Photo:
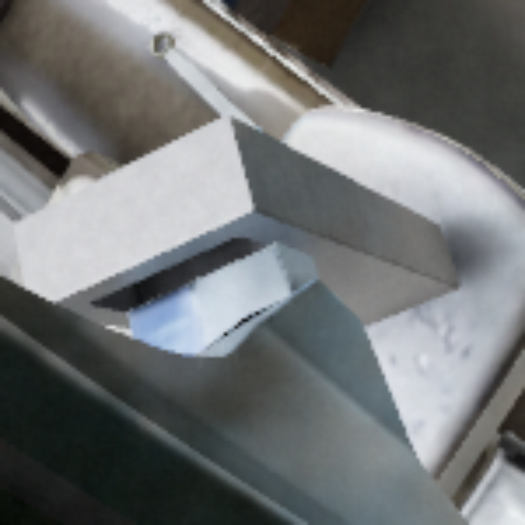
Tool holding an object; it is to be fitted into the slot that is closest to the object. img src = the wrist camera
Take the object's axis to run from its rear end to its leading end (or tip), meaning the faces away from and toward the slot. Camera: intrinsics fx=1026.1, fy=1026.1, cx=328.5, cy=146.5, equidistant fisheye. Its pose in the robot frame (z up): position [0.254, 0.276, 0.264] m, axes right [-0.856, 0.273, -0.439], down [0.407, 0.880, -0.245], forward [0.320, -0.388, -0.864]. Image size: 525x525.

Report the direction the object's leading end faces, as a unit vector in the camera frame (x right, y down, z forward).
[-0.28, -0.86, 0.41]
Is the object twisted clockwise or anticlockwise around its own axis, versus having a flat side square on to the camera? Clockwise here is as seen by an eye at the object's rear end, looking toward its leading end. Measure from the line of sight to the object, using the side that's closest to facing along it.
Anticlockwise
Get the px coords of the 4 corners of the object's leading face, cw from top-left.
(123, 310), (275, 240), (315, 258), (171, 322)
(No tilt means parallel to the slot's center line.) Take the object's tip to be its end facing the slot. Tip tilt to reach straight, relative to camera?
2° toward the camera.
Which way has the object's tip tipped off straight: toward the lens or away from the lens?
Away from the lens, by 2°.
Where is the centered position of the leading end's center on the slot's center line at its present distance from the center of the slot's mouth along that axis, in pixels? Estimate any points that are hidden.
(189, 294)
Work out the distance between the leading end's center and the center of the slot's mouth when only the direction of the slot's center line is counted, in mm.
2.8
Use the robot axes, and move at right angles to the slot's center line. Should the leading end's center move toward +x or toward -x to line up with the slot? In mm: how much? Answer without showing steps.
5.1 mm +x
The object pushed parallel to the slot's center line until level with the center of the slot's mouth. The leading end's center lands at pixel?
(215, 268)
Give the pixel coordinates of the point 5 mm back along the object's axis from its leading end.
(227, 313)
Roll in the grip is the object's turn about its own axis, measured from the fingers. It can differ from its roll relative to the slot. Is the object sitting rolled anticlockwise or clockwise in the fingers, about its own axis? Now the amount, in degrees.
0°
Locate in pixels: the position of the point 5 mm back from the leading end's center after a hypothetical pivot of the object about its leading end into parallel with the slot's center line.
(227, 313)
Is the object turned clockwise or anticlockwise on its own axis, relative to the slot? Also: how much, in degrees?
2° clockwise
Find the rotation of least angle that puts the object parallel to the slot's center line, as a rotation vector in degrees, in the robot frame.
[-1, 0, -1]
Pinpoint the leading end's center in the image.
(219, 284)
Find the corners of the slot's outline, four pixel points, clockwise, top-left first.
(85, 304), (239, 235), (286, 251), (139, 314)
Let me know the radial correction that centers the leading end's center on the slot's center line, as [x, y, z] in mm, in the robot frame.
[5.1, 0.0, 1.4]
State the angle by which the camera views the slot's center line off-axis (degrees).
72
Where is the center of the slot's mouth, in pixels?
(185, 278)
